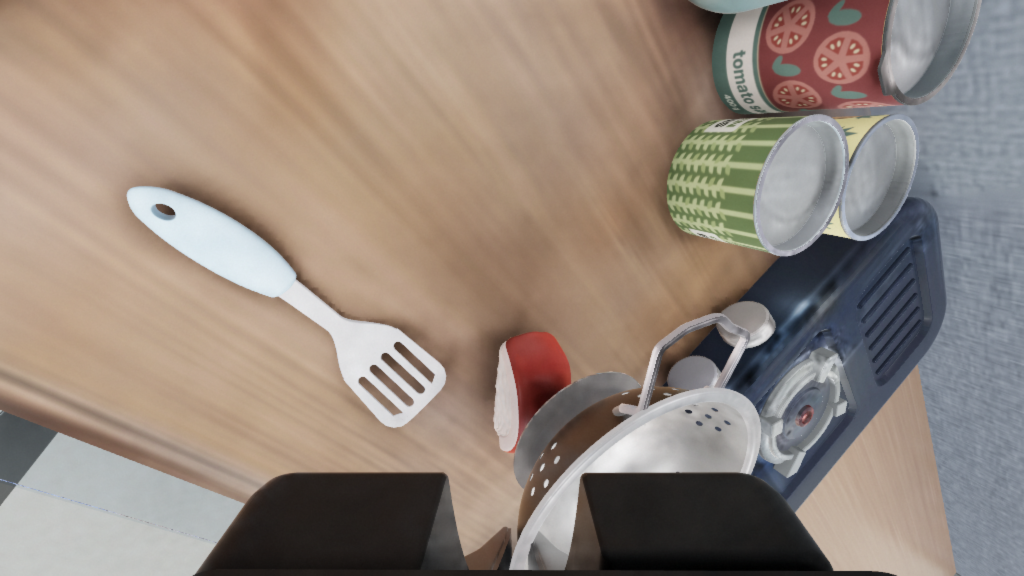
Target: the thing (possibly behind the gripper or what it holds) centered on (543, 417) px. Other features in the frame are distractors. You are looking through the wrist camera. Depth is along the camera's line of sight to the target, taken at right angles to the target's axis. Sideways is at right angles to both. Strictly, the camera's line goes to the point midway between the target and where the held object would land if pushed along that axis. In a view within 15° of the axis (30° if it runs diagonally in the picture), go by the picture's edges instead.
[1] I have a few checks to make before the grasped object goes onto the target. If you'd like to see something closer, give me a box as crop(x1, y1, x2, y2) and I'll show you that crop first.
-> crop(450, 300, 660, 510)
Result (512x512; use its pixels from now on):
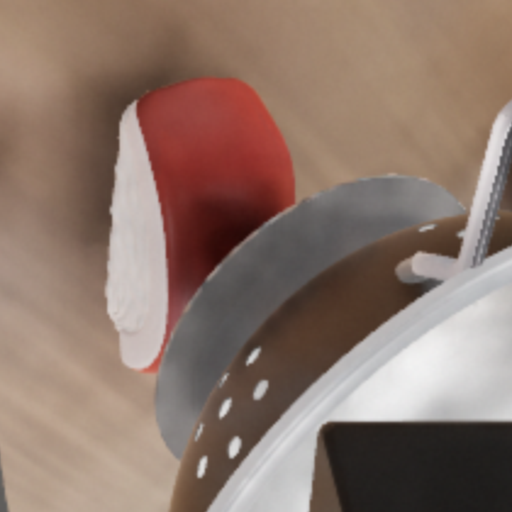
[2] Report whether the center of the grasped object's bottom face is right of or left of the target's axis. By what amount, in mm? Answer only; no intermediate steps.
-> 6.6 mm right
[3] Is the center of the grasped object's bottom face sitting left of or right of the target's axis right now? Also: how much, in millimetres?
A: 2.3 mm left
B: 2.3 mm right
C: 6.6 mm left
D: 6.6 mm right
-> D
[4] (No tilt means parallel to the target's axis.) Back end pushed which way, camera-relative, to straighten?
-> Toward the camera.
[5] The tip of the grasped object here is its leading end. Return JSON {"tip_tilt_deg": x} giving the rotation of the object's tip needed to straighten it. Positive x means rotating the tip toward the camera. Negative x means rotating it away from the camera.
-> {"tip_tilt_deg": -5.7}
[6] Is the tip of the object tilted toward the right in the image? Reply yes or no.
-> yes
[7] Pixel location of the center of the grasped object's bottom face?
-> [322, 330]
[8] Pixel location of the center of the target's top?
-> [227, 286]
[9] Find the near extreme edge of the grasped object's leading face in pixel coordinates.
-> [238, 238]
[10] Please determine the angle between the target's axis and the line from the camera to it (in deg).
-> 45.7
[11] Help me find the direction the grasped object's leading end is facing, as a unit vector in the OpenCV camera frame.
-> [-0.43, -0.41, 0.80]
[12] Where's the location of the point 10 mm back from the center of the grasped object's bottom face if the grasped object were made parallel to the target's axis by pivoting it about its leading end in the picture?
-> [359, 369]
